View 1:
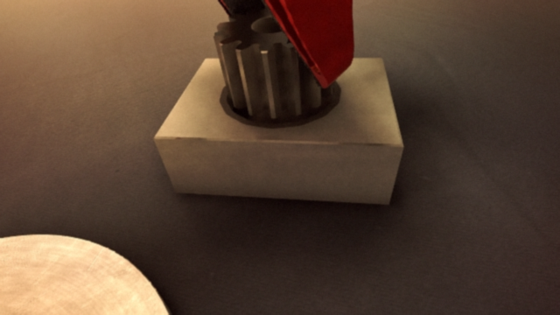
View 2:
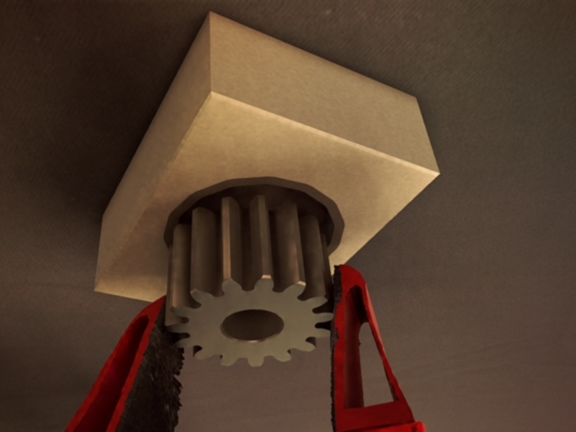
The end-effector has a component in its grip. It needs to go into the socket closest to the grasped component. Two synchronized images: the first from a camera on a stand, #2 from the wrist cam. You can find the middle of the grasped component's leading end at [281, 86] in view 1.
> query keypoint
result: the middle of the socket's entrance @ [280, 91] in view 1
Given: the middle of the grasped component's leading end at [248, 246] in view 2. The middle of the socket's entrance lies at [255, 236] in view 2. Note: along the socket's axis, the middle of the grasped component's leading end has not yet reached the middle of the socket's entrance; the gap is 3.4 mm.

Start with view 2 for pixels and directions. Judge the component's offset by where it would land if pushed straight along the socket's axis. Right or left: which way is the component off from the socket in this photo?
It's off to the left.

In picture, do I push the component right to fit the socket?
Yes

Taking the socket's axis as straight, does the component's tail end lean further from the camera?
no

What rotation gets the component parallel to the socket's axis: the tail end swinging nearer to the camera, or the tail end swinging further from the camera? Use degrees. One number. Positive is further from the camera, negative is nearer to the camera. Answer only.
3
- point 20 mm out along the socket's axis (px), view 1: [276, 44]
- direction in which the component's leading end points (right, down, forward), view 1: [0.10, 0.72, 0.69]
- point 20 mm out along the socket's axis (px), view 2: [259, 298]
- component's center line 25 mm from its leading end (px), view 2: [252, 325]
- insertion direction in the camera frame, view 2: [-0.09, -0.79, 0.61]
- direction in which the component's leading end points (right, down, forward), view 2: [-0.08, -0.75, 0.65]
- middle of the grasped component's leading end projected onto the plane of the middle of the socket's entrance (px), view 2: [247, 236]
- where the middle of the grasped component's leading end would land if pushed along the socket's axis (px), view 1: [281, 94]

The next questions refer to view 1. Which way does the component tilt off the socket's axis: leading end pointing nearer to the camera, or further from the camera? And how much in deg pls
further, 1°

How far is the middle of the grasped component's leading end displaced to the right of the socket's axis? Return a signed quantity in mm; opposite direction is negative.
0.6
